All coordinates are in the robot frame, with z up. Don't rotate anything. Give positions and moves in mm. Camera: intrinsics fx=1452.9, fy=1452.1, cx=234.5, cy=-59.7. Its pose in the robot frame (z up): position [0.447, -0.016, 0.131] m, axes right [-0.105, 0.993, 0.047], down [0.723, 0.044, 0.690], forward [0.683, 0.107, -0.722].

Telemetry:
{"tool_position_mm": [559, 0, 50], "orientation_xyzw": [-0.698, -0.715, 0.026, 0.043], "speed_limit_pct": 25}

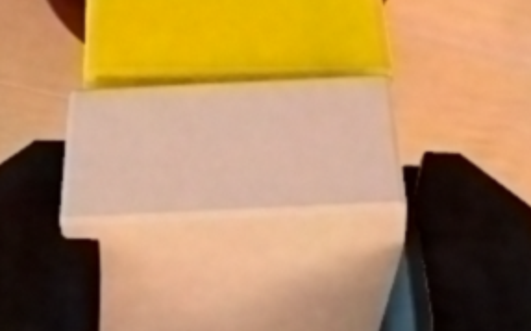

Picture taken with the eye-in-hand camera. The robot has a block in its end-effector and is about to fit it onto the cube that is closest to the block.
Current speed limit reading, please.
25%
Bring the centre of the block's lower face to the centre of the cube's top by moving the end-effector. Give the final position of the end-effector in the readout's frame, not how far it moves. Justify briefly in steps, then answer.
Now at [559, 0, 50]
Move by [2, 0, -2]
x: 559 + 2 = 561
y: 0 + 0 = 0
z: 50 - 2 = 48
So: [561, 0, 48]
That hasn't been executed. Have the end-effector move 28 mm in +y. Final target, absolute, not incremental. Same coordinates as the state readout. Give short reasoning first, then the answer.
Now at [559, 0, 50]
Move by [0, 28, 0]
x: 559 + 0 = 559
y: 0 + 28 = 28
z: 50 + 0 = 50
So: [559, 28, 50]
